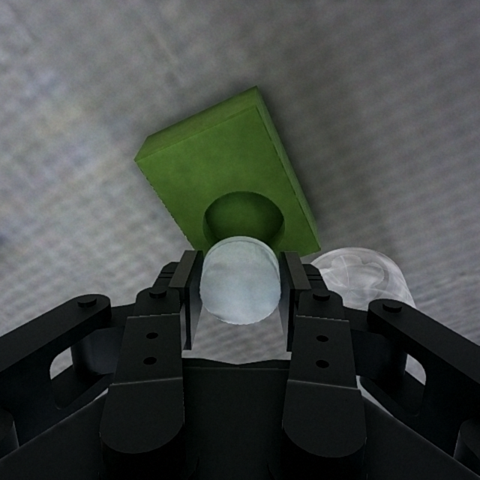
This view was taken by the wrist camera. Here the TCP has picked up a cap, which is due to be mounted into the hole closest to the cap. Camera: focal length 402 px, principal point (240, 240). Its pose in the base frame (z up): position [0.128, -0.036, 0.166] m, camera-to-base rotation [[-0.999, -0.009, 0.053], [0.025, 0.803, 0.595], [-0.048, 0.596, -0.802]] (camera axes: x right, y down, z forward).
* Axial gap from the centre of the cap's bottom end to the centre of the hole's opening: 21 mm
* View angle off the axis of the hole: 35°
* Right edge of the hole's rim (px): (285, 230)
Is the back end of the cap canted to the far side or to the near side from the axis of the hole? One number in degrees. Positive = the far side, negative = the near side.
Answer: -8
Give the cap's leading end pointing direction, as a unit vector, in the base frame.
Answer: [0.02, 0.14, -0.99]
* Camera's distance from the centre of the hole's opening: 17.4 cm
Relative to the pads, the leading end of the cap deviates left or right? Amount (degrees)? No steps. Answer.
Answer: 1° right
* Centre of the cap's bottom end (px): (240, 270)
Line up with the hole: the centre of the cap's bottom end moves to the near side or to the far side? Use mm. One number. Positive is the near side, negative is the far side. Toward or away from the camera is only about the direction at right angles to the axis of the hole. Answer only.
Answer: 6
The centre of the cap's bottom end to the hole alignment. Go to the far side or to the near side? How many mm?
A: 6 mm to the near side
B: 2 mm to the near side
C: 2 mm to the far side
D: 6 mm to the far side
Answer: A
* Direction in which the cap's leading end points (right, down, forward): [0.03, -0.48, 0.88]
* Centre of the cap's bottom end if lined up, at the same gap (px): (241, 258)
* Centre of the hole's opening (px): (243, 227)
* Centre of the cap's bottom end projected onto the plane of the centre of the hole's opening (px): (243, 238)
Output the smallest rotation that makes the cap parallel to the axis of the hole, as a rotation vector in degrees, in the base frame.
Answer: [-8, 1, 0]
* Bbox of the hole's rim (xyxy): [202, 191, 285, 260]
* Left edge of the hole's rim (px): (201, 224)
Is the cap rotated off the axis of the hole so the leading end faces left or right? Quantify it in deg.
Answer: 0°
